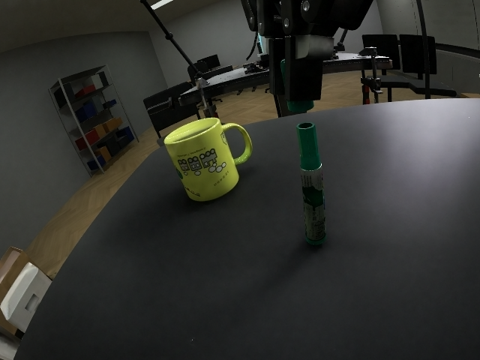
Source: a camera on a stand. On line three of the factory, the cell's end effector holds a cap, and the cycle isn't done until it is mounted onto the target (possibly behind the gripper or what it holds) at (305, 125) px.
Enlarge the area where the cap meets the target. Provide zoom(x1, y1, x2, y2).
zoom(240, 50, 340, 150)
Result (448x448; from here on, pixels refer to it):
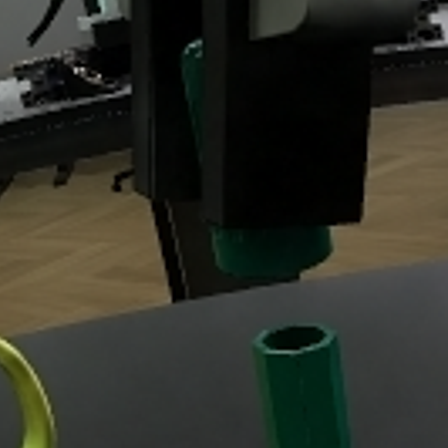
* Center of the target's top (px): (294, 337)
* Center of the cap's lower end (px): (274, 255)
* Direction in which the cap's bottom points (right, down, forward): [0.29, 0.75, 0.59]
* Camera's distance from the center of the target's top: 14.6 cm
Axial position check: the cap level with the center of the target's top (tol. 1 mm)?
No
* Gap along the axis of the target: 12.7 mm
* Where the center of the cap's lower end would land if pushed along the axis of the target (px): (287, 335)
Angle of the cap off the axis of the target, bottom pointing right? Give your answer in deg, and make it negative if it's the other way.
0
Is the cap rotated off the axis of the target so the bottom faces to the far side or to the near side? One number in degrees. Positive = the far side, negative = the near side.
5
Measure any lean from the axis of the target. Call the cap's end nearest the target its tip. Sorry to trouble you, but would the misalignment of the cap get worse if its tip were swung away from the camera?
Yes
